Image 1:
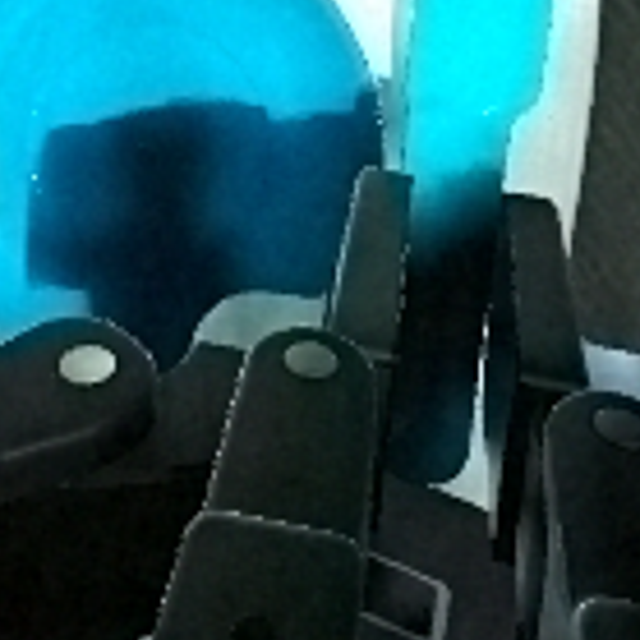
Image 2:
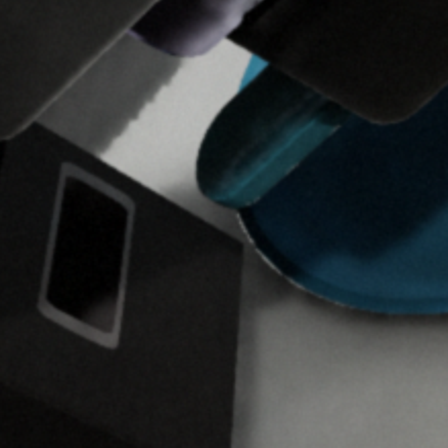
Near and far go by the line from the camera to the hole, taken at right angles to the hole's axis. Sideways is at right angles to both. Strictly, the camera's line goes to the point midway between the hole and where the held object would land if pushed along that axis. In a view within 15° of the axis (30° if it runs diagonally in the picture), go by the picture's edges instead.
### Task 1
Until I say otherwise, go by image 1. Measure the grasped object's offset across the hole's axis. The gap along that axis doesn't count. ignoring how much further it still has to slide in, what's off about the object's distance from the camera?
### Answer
it's too far
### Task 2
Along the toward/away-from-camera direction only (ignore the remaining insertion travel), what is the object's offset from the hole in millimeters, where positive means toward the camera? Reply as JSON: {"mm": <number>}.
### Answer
{"mm": -0.9}
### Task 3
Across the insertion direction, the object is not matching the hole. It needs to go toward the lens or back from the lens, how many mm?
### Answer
Toward the lens, 0.9 mm.
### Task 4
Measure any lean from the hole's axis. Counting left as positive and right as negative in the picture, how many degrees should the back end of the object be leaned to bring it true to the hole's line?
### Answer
-10°
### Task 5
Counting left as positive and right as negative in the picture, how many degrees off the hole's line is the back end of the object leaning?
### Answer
10°
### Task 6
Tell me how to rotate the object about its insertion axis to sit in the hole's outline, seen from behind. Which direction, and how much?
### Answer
Clockwise, 5 degrees
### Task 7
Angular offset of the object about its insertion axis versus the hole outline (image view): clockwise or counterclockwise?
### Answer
counterclockwise
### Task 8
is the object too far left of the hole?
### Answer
no
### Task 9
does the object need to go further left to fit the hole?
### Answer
yes
